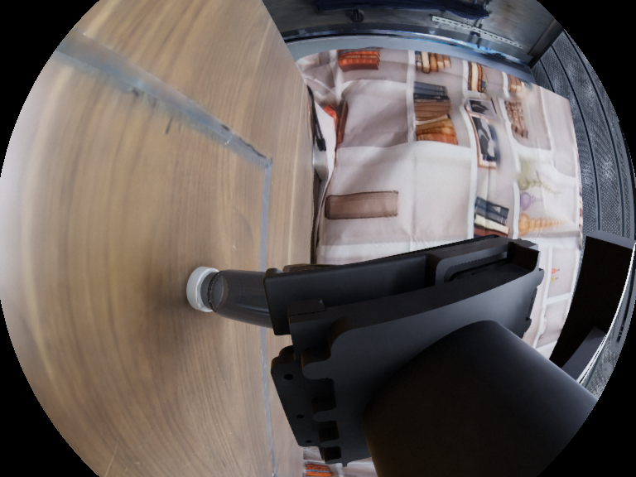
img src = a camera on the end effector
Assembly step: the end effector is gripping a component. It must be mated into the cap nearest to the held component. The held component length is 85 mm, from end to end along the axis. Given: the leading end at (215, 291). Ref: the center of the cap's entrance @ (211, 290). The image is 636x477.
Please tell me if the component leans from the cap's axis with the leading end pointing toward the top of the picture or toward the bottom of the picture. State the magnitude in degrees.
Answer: 2 degrees down
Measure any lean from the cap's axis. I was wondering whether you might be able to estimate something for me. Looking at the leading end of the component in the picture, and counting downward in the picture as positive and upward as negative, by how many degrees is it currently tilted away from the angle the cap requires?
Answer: +2°
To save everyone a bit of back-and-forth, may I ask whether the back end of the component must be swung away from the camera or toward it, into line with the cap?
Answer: Away
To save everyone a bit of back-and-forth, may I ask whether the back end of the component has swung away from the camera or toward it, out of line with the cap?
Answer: Toward
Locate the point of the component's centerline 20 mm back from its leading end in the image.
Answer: (233, 294)
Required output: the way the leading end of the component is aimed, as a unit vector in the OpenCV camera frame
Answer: [-0.93, 0.02, 0.36]
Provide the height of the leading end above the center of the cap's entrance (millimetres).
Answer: 4.0
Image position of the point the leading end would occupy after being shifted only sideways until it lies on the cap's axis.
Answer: (215, 291)
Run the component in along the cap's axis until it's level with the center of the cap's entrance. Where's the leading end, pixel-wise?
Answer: (211, 290)
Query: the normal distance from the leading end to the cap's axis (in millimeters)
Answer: 0.2
